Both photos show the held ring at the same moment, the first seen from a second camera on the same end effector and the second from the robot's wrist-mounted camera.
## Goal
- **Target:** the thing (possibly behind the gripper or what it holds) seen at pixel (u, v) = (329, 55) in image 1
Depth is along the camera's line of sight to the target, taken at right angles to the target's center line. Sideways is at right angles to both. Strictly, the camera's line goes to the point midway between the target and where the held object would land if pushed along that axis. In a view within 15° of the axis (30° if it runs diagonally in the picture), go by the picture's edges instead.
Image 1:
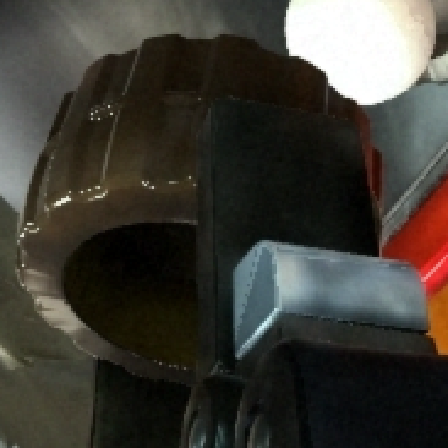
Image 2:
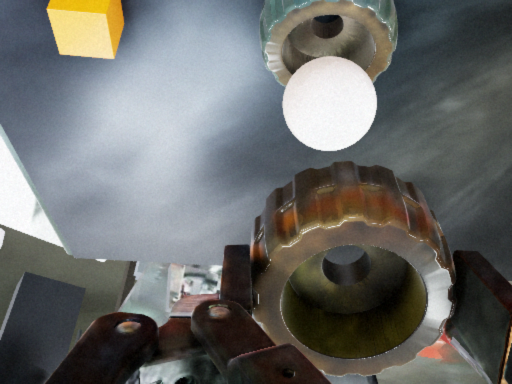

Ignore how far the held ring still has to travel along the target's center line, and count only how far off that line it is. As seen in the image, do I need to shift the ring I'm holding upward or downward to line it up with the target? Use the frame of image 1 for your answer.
upward
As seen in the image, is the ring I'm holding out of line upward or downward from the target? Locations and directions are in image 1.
downward
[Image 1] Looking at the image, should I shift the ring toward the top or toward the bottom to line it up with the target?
Shift it toward the top of the image.
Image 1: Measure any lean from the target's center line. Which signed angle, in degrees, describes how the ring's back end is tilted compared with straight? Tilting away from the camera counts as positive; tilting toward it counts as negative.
-6.8°
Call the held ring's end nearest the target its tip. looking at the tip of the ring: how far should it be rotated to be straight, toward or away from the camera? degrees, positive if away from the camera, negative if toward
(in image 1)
-6.8°
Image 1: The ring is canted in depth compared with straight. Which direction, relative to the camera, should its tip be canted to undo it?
Toward the camera
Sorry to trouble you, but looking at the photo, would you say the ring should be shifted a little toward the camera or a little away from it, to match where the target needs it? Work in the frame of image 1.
toward
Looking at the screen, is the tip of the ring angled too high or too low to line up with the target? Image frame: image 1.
Too high
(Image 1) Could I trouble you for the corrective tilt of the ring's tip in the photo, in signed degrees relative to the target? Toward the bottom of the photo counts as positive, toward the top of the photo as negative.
+26.5°
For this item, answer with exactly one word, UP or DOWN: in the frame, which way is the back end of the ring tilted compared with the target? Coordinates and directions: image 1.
DOWN
